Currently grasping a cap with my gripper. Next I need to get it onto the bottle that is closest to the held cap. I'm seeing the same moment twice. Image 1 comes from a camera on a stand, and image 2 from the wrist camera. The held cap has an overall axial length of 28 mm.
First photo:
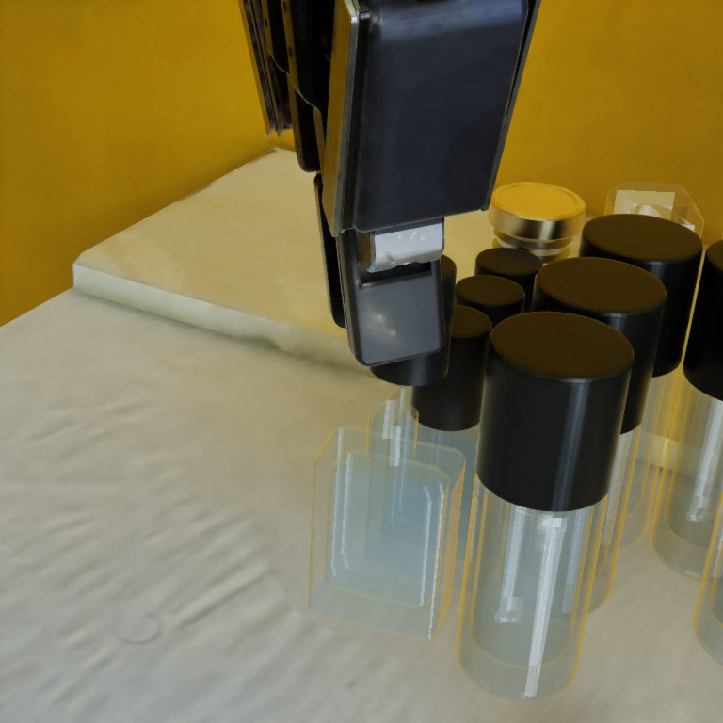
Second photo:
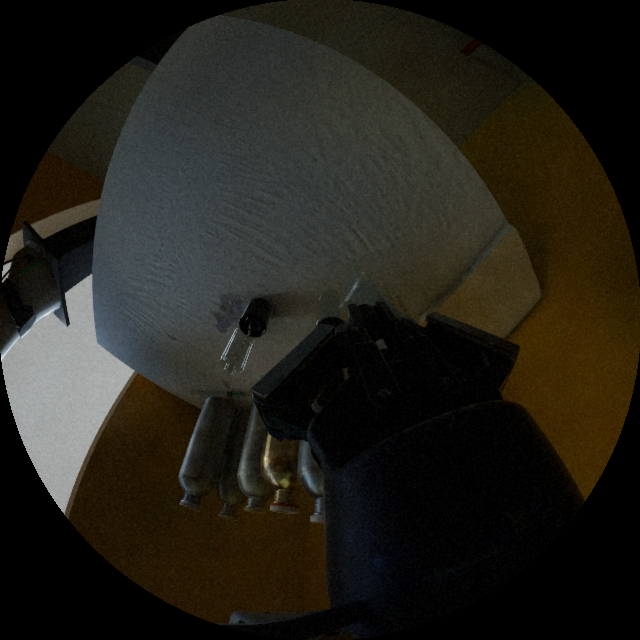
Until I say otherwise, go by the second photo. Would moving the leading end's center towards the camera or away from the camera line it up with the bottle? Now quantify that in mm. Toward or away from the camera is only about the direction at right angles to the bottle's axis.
Towards, 3.5 mm
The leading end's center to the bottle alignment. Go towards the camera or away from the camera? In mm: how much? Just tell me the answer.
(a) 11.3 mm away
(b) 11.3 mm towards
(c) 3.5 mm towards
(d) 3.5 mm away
c
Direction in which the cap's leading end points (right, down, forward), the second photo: [-0.03, -0.56, 0.83]
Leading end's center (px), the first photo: [408, 367]
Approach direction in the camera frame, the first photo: [-0.05, 0.87, 0.49]
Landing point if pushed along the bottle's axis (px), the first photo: [405, 410]
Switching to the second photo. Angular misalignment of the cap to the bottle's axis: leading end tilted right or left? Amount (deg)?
Left, 2°
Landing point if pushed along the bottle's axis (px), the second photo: [361, 306]
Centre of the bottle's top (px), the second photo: [360, 303]
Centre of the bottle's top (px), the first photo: [393, 413]
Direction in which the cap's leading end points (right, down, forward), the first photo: [-0.05, 0.89, 0.45]
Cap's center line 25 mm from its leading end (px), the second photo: [369, 332]
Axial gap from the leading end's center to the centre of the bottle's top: 12.2 mm
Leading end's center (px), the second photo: [363, 314]
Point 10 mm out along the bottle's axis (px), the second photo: [362, 309]
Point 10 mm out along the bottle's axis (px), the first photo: [395, 378]
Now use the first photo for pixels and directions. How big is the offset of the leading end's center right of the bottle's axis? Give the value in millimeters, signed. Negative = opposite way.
+2.9
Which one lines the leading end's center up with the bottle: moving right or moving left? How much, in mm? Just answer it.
Left, 2.9 mm
